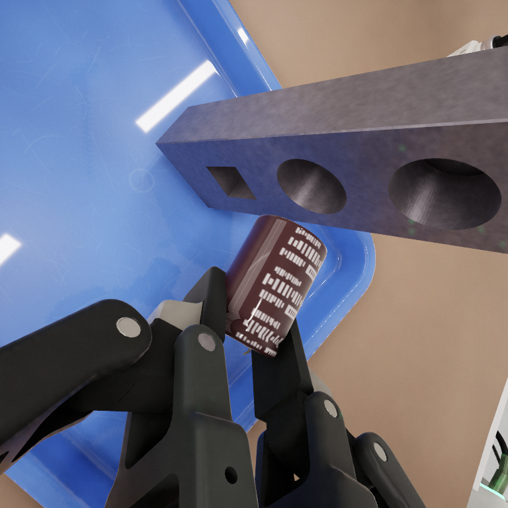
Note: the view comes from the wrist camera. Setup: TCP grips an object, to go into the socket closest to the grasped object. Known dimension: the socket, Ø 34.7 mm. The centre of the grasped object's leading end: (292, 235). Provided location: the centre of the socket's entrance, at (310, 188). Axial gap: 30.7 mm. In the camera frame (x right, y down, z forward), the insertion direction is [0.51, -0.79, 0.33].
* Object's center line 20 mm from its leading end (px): (268, 280)
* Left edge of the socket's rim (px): (277, 169)
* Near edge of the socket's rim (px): (322, 167)
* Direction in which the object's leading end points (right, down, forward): [0.48, -0.85, 0.22]
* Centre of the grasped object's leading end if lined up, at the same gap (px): (277, 241)
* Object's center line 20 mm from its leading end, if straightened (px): (266, 277)
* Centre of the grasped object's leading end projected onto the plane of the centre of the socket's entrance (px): (327, 178)

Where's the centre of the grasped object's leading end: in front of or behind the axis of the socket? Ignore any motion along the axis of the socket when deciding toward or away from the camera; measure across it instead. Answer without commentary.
In front

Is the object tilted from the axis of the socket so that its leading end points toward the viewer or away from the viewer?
Toward

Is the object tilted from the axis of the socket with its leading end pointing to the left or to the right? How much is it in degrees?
3° left

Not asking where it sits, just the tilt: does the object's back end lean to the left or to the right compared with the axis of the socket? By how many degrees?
3° right
